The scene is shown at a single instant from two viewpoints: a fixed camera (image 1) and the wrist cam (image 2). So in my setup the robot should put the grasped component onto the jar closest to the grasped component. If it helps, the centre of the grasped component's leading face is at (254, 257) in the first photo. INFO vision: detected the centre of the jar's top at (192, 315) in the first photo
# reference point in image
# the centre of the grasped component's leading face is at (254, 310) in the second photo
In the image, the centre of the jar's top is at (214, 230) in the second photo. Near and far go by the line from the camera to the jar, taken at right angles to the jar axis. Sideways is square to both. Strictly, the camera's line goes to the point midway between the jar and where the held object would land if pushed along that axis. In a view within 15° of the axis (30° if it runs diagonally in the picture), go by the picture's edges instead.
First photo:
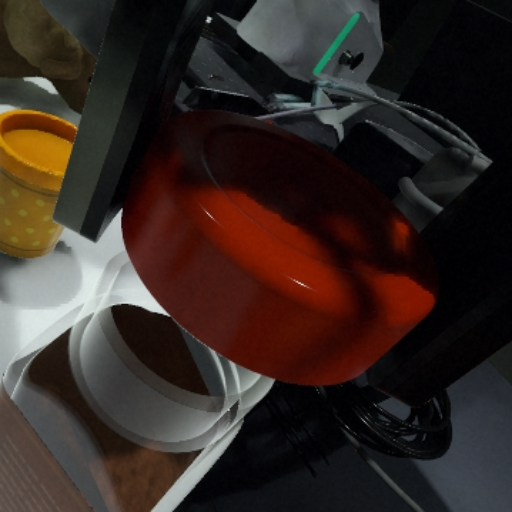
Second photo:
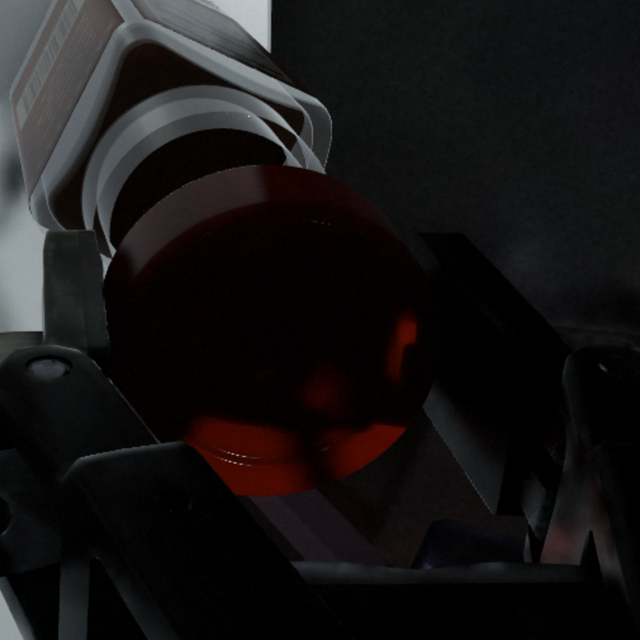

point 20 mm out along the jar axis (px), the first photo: (247, 240)
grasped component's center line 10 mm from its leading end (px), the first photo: (288, 210)
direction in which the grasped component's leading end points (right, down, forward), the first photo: [-0.39, 0.73, 0.56]
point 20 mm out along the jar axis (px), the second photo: (244, 284)
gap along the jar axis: 20.2 mm
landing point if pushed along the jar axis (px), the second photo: (223, 253)
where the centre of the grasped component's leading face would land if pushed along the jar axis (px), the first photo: (196, 333)

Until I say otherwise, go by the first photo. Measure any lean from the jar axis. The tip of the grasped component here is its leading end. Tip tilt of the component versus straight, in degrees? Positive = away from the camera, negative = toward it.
+2.3°

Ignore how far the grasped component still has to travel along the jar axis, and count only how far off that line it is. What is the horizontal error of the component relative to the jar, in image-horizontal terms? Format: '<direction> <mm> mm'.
right 2.6 mm

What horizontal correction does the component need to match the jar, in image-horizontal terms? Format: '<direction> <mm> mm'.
left 2.6 mm

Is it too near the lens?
Yes

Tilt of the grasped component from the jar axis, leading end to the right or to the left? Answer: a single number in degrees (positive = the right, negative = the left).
2.2

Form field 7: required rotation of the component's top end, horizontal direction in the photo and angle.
Right, 2.2°

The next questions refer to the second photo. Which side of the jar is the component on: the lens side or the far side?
the far side

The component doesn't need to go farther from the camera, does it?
No, it doesn't.
